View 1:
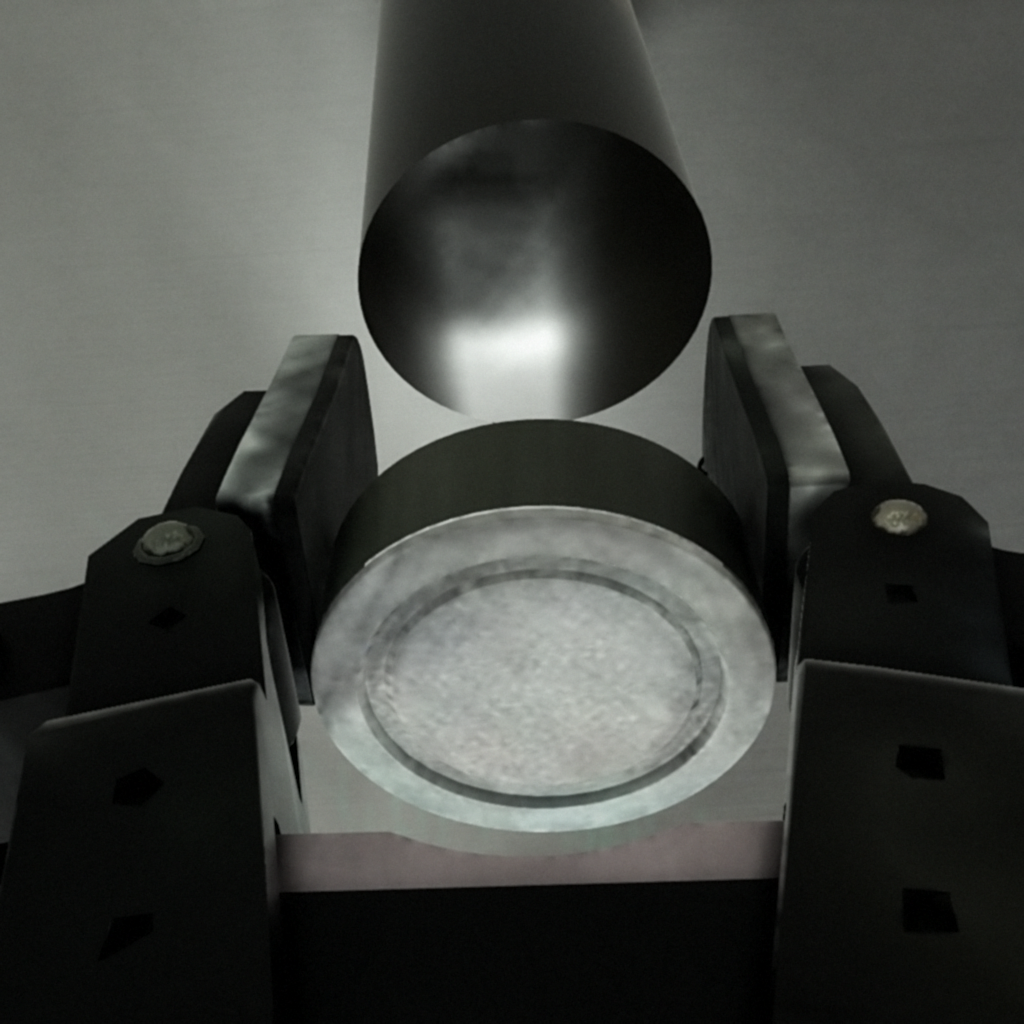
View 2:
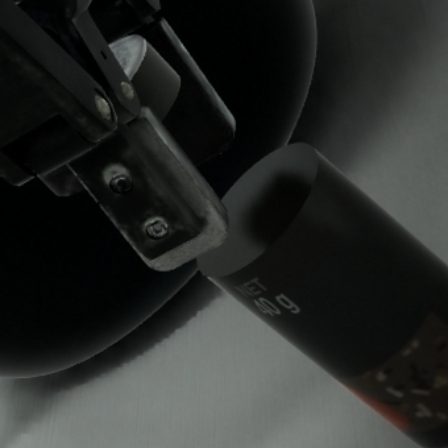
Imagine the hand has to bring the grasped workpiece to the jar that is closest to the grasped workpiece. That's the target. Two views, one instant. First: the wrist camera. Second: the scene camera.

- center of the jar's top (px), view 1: x=535, y=289
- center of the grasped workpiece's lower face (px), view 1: x=541, y=593
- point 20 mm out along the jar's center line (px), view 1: x=549, y=399
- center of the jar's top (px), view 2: x=255, y=209
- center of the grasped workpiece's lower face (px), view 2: x=115, y=133
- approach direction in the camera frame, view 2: [0.75, 0.58, 0.32]
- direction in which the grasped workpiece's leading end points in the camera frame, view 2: [0.68, 0.66, 0.32]
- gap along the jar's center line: 37.6 mm
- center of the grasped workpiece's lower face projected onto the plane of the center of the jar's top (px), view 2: x=227, y=225
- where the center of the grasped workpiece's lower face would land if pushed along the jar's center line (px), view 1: x=519, y=357
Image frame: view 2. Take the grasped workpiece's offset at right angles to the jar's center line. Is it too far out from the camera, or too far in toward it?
Too far out from the camera, 6.2 mm.
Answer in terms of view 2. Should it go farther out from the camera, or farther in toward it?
Farther in toward the camera, 6.2 mm.
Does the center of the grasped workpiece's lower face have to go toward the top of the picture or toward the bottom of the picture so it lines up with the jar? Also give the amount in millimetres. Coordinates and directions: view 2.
7.4 mm up
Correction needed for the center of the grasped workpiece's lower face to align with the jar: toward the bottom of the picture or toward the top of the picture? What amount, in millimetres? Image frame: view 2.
7.4 mm up
